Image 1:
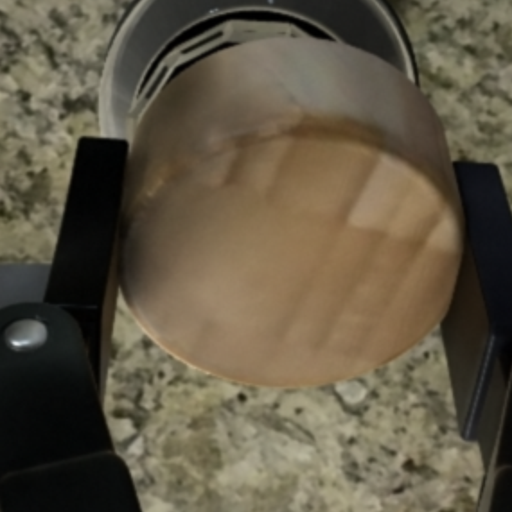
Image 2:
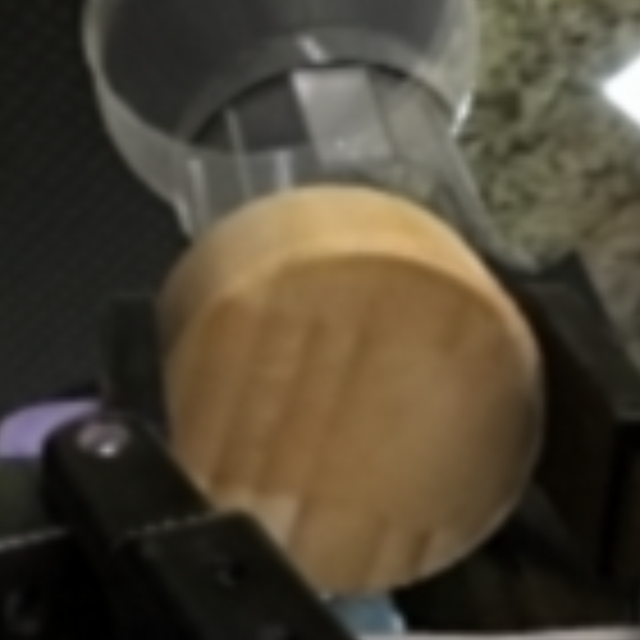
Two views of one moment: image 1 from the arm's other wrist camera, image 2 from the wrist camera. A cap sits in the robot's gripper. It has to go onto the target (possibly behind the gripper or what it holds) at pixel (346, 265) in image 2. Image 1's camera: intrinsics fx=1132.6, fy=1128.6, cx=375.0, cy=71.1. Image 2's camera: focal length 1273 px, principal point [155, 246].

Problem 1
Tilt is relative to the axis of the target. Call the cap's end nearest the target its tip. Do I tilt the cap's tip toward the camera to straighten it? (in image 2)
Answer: Yes.

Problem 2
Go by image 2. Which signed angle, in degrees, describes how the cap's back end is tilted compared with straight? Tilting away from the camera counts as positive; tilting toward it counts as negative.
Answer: -25.0°

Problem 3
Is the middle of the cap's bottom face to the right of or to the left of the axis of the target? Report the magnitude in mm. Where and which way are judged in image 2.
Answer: left, 7 mm

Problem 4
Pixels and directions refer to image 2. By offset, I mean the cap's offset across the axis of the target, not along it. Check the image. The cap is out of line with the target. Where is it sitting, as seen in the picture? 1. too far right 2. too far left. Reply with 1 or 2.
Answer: 2
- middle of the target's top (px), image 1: [250, 156]
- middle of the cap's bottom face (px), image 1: [291, 170]
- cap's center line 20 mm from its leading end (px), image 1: [293, 256]
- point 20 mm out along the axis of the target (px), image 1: [245, 182]
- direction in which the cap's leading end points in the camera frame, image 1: [-0.08, -0.54, 0.84]
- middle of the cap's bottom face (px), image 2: [321, 353]
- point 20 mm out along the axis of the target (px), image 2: [377, 369]
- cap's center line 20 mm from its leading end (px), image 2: [347, 419]
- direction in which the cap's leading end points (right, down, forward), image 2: [-0.04, -0.33, 0.94]
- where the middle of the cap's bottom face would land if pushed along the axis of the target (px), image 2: [300, 275]
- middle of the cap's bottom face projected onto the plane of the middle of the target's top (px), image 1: [291, 151]

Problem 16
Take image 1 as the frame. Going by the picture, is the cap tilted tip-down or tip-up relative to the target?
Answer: tip-up
